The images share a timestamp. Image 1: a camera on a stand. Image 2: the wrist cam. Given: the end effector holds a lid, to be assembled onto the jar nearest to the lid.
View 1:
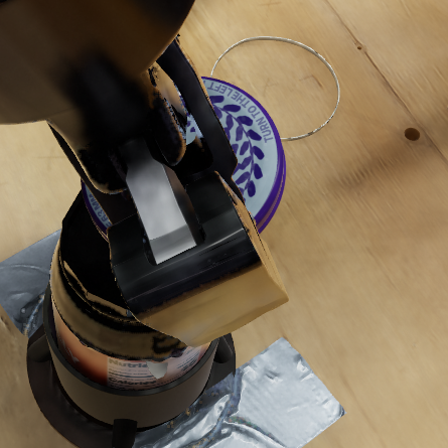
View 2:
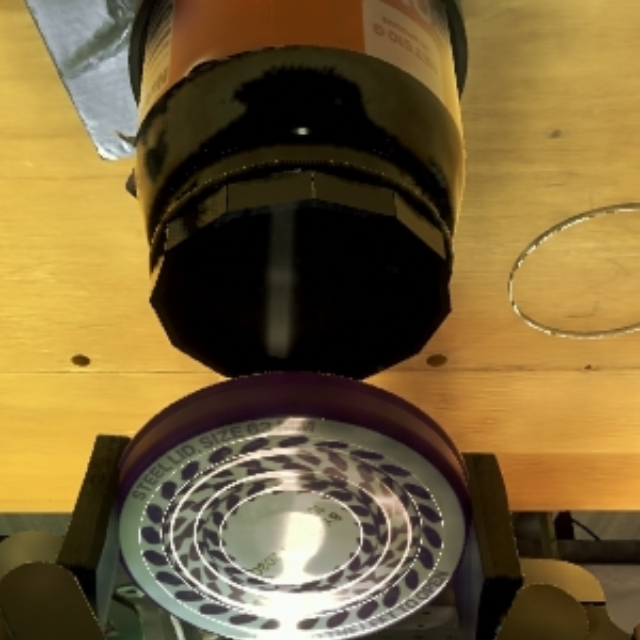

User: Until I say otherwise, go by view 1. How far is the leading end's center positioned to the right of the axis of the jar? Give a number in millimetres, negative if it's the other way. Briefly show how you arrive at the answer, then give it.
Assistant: Leading end at [182, 174], jar at [141, 234]
Gap along the axis ≈ 37.8 mm
Pushed straight on, it lands at [174, 229]
Its miss has a component of 31.8 px to the right
Scale that way ≈ 2.73 px/mm
Offset = 31.8 / 2.73 = 11.6 mm
Final answer: +11.6

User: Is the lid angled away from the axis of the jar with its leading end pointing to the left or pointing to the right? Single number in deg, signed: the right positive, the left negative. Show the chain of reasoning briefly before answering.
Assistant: Leading end at [182, 174]
10 mm back along its center line: [177, 161]
If it were straight, that would be at [185, 157]
The difference has a component of 7.3 px to the left
At about 3.17 px/mm, that's 7.3 / 3.17 = 2.3 mm
Its back end leans asin(2.3 / 10) = 13° that way, so its leading end points to the right
Final answer: +13

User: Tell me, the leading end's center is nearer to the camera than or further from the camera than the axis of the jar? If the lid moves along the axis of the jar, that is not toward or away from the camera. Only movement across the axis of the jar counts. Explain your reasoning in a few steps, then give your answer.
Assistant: View 1: leading end at [182, 174], jar at [141, 234]
View 2: leading end at [291, 505], jar at [301, 305]
Let g be the gap along the axis, d the offset away from view 1's camera, and s the offset to the right in view 1
s ≈ 11.7 mm
In view 1 it looks 20.9 mm out along the axis: 0.47 g + 0.88 d - 0.04 s = 20.9
In view 2 it looks 37.1 mm out along the axis: 0.78 g + 0.32 d + 0.53 s = 37.1
Solving: g = 38.0 mm, d = 4.0 mm
Final answer: Further

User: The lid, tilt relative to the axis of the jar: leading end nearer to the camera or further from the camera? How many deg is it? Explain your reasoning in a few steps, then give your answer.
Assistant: Leading end at [182, 174]
10 mm back along its center line: [177, 161]
If it were straight, that would be at [185, 157]
The difference has a component of 3.6 px nearer to the camera
At about 2.64 px/mm, that's 3.6 / 2.64 = 1.4 mm
Its back end leans asin(1.4 / 10) = 8° that way, so its leading end points further from the camera
Final answer: Further, 8 degrees
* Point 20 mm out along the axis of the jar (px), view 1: [143, 207]
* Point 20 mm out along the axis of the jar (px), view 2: [303, 390]
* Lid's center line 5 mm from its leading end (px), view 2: [291, 525]
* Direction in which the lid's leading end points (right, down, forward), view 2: [0.01, -0.65, 0.76]
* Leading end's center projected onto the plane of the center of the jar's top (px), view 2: [290, 342]

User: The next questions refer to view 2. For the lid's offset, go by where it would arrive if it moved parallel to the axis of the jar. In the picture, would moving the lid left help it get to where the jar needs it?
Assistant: No

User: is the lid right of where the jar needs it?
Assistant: no
